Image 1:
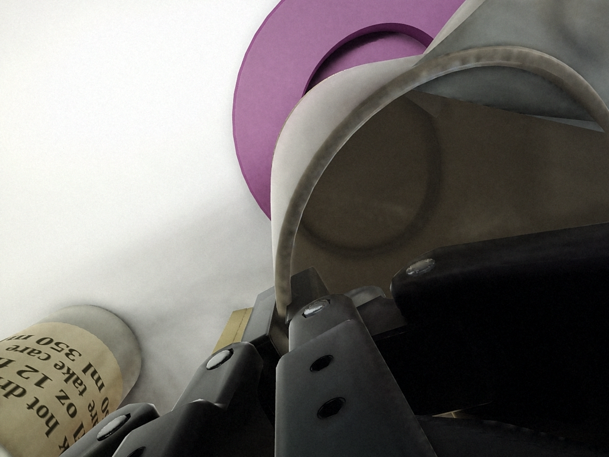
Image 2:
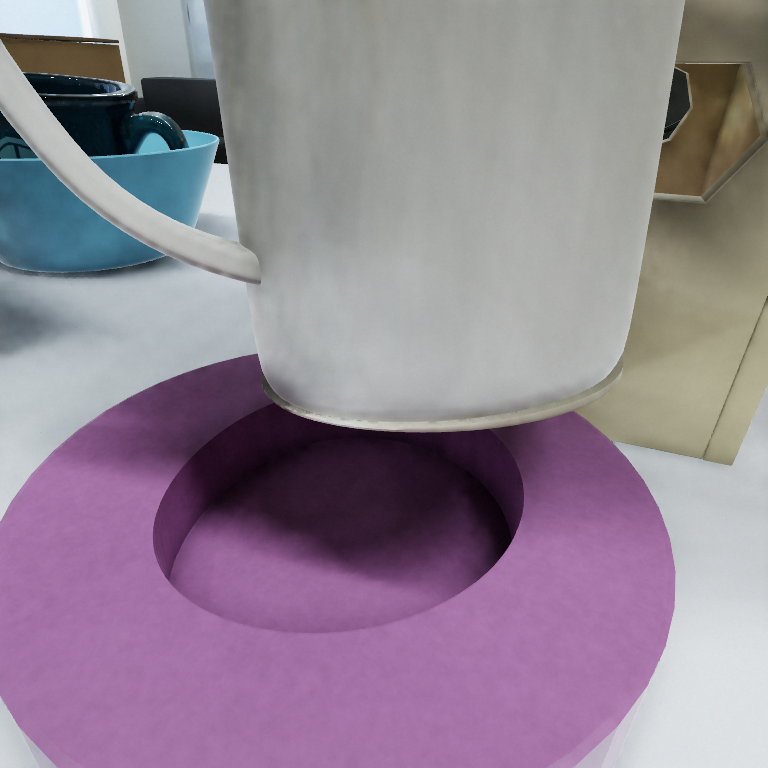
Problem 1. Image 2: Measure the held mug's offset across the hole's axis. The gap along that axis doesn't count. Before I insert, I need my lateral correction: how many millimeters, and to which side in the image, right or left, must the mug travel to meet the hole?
21 mm, left

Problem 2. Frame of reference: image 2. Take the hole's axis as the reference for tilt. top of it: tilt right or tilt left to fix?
right

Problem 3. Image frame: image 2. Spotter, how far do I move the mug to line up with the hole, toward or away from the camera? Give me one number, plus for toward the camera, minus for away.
+10 mm

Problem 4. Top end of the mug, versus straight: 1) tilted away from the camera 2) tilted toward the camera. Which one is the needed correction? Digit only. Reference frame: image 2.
2

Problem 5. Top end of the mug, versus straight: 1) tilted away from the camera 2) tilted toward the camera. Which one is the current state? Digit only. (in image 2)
1

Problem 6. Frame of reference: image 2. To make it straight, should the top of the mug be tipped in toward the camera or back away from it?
It should be tipped 10 degrees in toward the camera.
